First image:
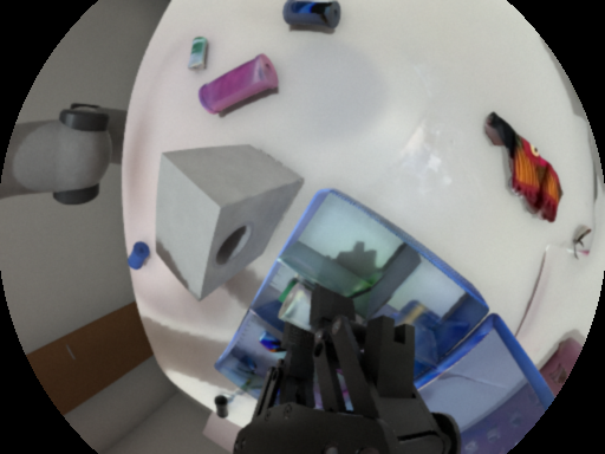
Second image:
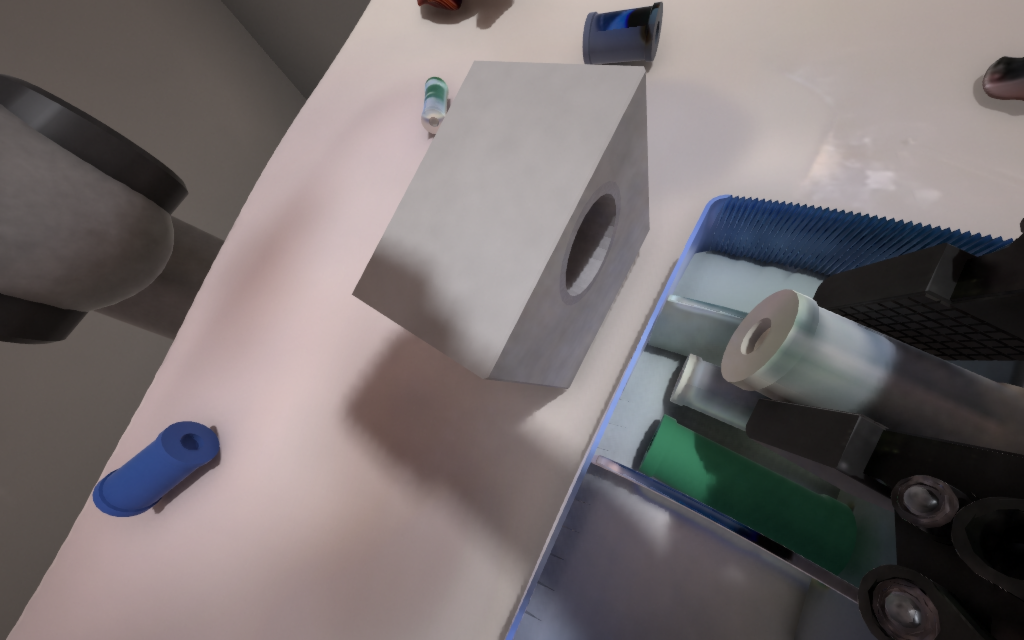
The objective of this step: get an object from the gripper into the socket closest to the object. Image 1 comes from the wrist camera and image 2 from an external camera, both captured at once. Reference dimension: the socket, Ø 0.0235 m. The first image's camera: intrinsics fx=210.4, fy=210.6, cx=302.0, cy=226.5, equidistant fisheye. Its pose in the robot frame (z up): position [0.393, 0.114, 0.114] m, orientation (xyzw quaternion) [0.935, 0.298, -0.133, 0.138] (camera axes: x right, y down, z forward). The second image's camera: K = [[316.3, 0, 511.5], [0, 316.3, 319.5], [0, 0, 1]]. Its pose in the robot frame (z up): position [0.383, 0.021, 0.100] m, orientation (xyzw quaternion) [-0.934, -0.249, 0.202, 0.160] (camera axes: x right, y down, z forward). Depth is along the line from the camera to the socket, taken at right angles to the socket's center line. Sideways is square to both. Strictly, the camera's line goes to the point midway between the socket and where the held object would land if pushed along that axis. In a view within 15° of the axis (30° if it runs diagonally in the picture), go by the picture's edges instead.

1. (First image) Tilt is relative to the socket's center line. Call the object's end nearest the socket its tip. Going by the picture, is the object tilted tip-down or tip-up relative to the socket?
tip-down
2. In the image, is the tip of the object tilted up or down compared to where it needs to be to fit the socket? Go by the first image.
down
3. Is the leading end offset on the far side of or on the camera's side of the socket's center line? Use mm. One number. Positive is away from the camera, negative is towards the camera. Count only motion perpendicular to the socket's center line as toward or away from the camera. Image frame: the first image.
5
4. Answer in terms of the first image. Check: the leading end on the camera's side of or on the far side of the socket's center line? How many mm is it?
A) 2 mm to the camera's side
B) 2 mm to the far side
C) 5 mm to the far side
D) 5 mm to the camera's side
C
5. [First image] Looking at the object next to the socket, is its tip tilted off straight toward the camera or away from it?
Its tip is tilted off toward the camera.
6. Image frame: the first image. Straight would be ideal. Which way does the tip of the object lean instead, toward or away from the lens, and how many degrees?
Toward the lens, 11°
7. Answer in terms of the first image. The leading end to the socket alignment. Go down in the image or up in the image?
Up
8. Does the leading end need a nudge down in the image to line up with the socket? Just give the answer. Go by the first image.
No
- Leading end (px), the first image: (288, 300)
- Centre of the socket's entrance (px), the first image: (234, 245)
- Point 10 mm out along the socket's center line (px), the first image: (249, 259)
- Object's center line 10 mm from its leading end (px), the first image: (306, 310)
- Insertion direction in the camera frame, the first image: [-0.79, -0.59, 0.17]
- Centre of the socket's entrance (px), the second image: (592, 247)
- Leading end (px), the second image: (755, 336)
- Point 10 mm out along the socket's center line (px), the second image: (634, 261)
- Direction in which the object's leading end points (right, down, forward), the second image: [-0.85, -0.47, 0.23]
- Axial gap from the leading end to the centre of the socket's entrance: 35 mm
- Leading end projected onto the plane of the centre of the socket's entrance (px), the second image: (581, 272)
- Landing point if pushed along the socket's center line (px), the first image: (232, 253)
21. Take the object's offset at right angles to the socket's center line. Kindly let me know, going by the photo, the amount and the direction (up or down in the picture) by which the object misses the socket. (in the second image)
Down, 6 mm
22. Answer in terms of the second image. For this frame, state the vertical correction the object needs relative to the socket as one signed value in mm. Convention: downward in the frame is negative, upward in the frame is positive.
+6 mm
